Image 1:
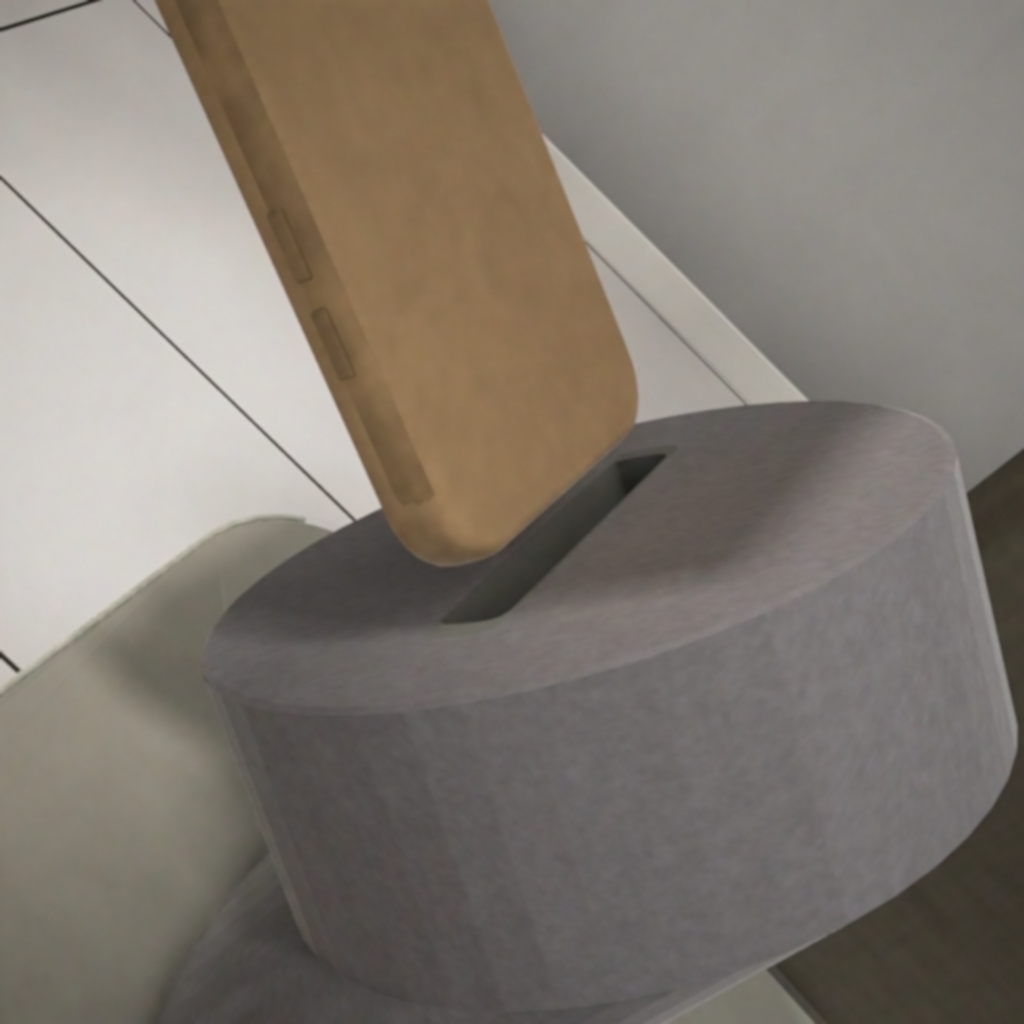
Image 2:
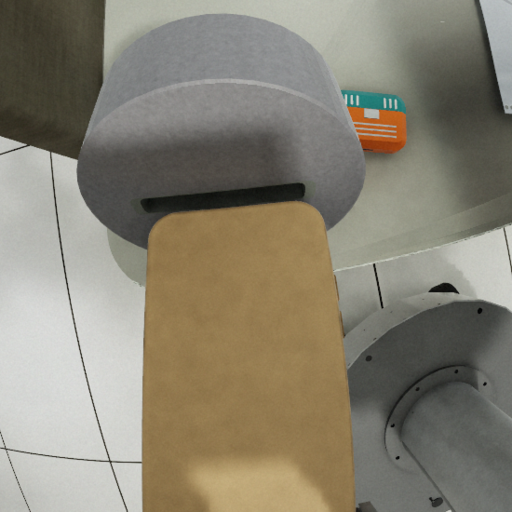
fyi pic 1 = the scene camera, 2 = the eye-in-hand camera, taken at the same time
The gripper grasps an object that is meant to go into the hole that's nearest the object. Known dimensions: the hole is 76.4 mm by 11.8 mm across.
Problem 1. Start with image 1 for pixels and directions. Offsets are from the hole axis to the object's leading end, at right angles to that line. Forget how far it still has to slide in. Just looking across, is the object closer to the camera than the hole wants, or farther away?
closer
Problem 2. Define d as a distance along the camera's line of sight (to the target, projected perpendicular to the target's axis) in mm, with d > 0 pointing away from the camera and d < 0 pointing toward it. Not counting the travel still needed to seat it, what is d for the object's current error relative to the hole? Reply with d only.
-6.1
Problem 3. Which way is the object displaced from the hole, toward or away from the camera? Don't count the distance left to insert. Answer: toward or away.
toward
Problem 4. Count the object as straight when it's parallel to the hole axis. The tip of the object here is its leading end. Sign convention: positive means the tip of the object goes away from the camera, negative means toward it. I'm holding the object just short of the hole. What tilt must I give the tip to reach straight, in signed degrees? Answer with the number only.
2.6
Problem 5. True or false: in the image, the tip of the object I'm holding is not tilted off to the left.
True
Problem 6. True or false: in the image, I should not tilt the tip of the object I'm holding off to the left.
False
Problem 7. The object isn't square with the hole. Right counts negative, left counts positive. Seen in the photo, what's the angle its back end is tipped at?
6.0°
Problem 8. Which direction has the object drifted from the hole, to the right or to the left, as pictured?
It has drifted to the left.
